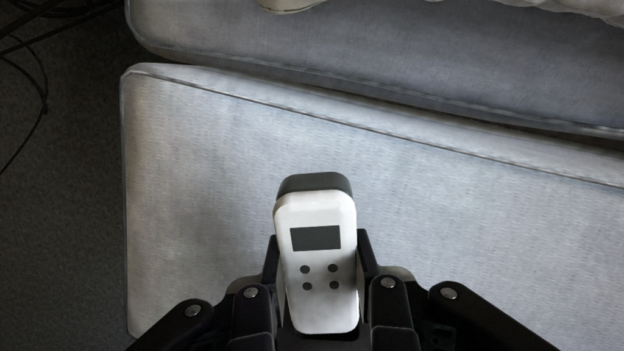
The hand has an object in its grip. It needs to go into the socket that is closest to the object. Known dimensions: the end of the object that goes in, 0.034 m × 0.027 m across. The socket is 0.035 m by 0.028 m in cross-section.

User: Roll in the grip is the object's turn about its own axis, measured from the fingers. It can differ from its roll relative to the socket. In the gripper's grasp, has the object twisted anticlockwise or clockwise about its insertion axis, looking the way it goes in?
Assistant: Clockwise
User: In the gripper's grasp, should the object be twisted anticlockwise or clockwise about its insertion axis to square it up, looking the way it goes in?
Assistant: Anticlockwise
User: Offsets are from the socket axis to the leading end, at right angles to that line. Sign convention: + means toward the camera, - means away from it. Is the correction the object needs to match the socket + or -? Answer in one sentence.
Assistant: The correction is -.
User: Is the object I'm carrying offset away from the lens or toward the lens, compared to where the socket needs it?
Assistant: It's offset toward the lens.
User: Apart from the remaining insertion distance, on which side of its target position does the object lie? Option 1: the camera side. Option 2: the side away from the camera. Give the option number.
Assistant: 1
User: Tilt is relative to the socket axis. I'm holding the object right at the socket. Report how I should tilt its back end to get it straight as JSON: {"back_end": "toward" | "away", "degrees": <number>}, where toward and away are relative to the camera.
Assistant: {"back_end": "toward", "degrees": 5}
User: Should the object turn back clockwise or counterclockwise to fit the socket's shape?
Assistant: clockwise
